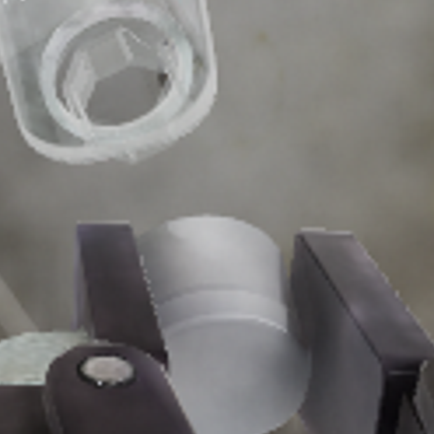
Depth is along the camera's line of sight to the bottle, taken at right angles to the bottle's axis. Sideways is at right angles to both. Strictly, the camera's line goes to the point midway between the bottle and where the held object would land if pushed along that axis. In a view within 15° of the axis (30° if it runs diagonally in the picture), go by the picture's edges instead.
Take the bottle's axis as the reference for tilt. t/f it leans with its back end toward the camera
false

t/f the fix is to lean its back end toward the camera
true

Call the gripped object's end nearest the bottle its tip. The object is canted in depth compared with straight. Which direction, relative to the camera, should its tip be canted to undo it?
Away from the camera

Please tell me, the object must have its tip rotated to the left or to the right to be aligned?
To the left.

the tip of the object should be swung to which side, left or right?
left

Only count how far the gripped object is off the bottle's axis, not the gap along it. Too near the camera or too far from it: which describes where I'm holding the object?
Too far from it.

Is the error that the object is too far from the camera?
Yes

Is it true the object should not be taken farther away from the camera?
Yes
